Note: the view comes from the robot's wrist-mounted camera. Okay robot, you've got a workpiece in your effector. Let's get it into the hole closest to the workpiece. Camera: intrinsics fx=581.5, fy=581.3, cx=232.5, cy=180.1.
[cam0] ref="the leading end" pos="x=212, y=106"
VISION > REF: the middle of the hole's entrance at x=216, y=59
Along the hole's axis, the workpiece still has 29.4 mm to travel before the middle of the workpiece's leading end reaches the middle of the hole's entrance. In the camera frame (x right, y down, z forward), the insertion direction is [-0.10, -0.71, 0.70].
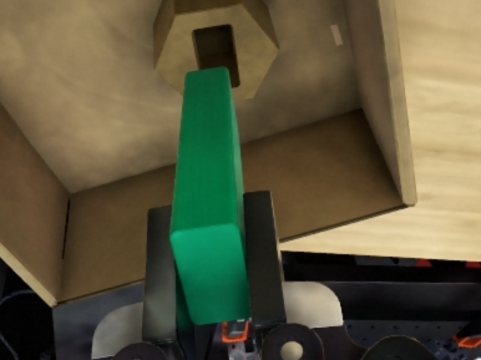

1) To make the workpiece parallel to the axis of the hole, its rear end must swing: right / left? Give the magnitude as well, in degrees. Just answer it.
right, 3°

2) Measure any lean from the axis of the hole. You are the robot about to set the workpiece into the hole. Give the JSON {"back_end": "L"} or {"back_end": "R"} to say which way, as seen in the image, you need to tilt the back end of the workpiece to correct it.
{"back_end": "R"}

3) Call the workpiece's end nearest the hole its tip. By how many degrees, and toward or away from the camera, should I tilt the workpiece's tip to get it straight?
13 degrees, toward the camera.

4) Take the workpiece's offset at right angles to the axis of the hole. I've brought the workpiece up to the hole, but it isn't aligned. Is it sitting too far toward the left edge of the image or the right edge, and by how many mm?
The left edge, 3.9 mm

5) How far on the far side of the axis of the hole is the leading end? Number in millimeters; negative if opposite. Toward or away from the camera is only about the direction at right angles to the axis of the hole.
-0.5
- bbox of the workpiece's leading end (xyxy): [183, 65, 239, 144]
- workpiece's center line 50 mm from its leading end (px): x=213, y=182
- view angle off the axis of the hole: 34°
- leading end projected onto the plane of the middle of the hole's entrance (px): x=206, y=59
